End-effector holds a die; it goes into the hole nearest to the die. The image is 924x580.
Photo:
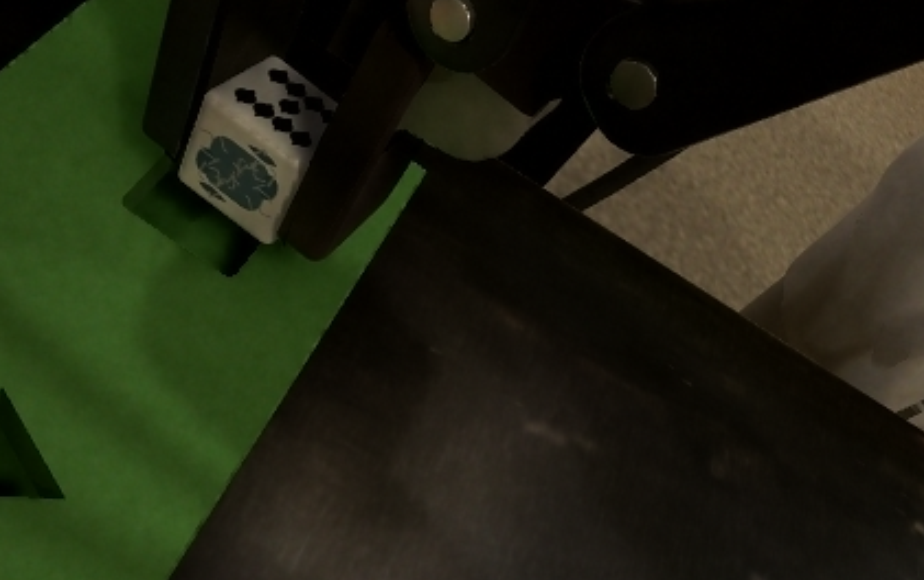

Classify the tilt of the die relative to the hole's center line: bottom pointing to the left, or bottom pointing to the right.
Right
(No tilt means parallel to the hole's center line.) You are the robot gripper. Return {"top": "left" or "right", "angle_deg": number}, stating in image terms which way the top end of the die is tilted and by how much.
{"top": "left", "angle_deg": 4}
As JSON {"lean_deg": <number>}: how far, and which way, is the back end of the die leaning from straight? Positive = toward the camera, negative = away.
{"lean_deg": -8}
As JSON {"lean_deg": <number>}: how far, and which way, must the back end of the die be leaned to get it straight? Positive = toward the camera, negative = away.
{"lean_deg": 8}
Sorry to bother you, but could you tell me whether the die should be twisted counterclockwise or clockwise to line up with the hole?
Counterclockwise
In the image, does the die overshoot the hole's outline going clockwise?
Yes.
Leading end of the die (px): (253, 190)
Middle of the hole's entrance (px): (209, 203)
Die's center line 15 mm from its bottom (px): (286, 112)
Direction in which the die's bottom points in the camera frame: [-0.47, 0.54, 0.70]
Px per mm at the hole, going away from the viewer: 5.3
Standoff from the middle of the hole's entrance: 7.0 mm
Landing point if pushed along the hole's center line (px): (238, 217)
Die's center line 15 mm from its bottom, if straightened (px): (288, 126)
